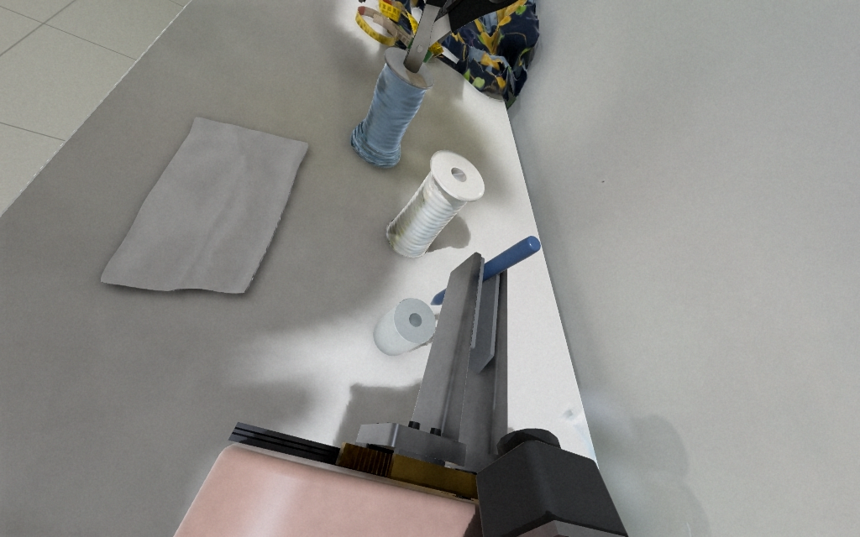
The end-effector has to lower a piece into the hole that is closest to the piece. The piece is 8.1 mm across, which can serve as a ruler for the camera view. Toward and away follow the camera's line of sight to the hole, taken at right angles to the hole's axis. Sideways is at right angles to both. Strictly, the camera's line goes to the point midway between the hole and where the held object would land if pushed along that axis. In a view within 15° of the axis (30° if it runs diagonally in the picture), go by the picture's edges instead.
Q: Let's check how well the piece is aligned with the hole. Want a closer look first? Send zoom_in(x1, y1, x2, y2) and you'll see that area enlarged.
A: zoom_in(380, 250, 480, 350)
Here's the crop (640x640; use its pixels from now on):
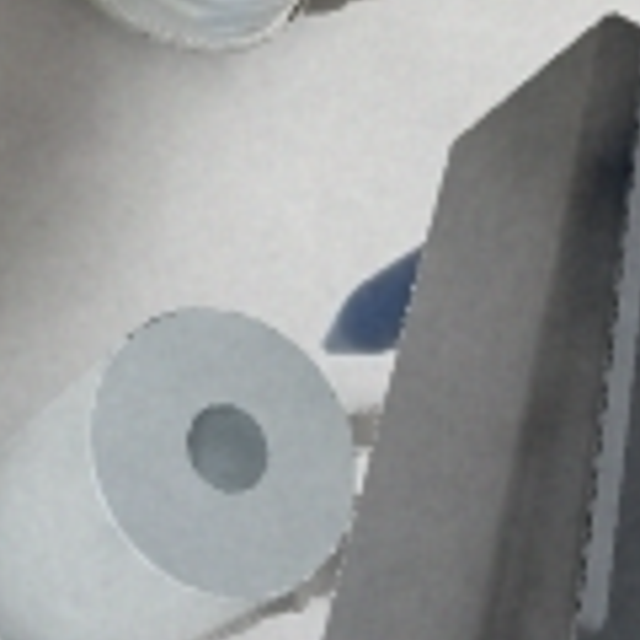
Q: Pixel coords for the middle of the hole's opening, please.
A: [228, 448]
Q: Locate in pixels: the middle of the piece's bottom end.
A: [325, 348]
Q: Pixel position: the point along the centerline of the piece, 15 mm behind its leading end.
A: [388, 310]
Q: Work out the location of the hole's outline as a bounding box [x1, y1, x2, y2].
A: [186, 404, 268, 493]
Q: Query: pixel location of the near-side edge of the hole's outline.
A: [195, 471]
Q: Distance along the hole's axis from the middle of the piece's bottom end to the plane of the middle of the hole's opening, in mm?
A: 28.7 mm
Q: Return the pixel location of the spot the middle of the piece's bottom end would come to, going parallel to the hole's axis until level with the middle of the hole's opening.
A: [215, 426]
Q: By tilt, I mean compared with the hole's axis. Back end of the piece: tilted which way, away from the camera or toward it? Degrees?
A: Toward the camera, 4.3°
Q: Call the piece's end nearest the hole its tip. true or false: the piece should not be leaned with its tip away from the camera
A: true
